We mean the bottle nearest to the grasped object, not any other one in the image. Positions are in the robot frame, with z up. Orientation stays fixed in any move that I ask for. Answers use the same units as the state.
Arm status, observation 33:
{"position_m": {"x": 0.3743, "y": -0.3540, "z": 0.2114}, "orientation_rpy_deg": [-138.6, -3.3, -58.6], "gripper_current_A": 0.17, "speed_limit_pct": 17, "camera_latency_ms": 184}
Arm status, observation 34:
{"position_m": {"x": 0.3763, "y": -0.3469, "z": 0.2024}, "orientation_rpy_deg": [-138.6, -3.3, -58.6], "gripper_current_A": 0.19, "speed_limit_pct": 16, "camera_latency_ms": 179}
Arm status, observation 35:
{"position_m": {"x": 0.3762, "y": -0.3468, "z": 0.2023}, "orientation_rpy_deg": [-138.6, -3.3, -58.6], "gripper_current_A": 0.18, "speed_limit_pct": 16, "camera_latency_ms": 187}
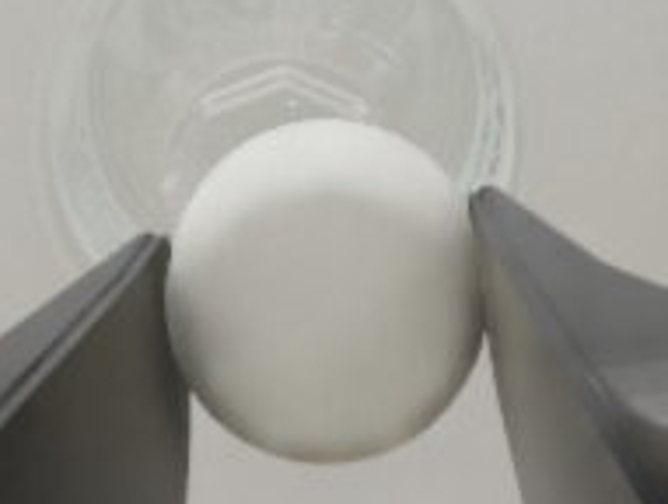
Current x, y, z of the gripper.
{"x": 0.3762, "y": -0.3468, "z": 0.2023}
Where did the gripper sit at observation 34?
{"x": 0.3763, "y": -0.3469, "z": 0.2024}
